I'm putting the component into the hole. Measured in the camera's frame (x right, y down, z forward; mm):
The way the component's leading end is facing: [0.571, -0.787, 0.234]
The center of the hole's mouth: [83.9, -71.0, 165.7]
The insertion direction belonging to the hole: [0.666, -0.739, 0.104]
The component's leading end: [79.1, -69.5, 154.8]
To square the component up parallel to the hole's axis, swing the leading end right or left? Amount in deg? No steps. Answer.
7 degrees right
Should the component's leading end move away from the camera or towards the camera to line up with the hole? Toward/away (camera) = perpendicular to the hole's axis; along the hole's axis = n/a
Away
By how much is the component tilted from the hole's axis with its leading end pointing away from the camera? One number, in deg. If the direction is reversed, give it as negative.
7
